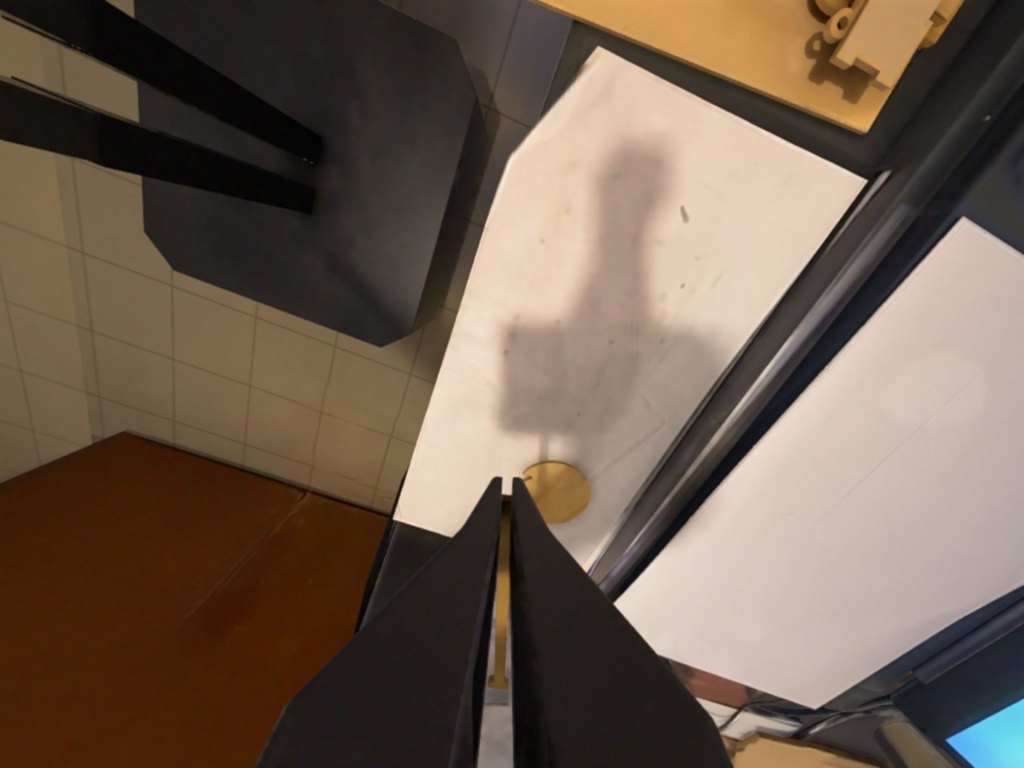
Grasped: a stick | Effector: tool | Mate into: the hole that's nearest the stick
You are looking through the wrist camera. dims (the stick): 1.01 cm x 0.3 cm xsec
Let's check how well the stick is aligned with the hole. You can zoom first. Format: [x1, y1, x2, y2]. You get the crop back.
[430, 628, 570, 768]
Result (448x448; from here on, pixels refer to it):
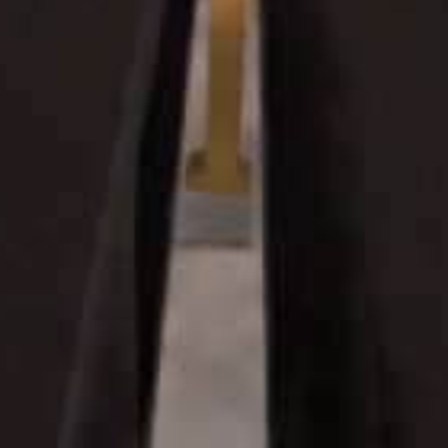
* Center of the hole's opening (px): (212, 223)
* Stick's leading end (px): (219, 182)
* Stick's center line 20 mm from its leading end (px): (221, 101)
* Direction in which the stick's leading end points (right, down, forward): [-0.04, 0.93, 0.36]
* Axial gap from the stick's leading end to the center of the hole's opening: 21 mm
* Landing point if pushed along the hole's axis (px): (214, 260)
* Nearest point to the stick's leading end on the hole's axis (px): (217, 146)
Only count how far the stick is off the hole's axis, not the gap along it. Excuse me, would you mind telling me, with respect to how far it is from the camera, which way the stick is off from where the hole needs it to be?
Too near the camera
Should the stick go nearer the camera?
No
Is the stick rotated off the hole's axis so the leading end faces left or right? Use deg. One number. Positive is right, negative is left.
1
